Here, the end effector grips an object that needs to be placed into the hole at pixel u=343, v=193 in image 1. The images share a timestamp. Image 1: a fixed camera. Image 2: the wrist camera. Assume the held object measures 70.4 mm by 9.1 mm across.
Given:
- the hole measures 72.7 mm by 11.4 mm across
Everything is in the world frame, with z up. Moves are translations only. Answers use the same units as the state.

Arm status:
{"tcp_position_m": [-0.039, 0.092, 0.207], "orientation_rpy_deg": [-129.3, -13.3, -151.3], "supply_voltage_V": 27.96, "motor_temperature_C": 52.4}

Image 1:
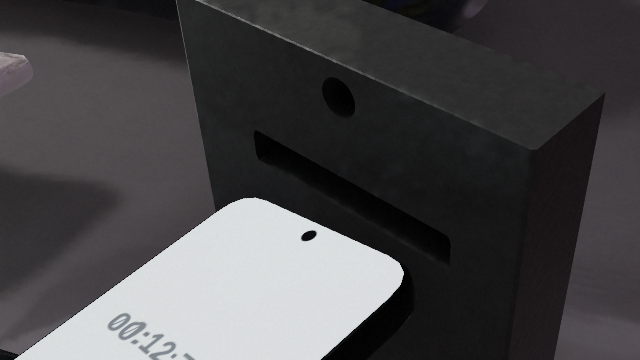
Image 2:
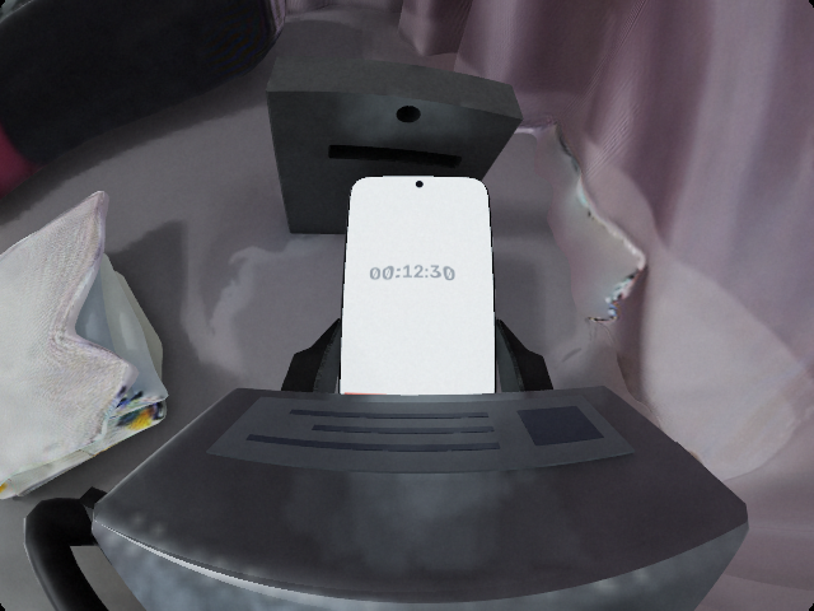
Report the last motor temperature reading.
52.4 C
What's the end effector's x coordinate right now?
-0.039
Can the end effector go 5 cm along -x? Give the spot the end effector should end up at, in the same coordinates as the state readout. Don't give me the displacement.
[-0.089, 0.092, 0.207]
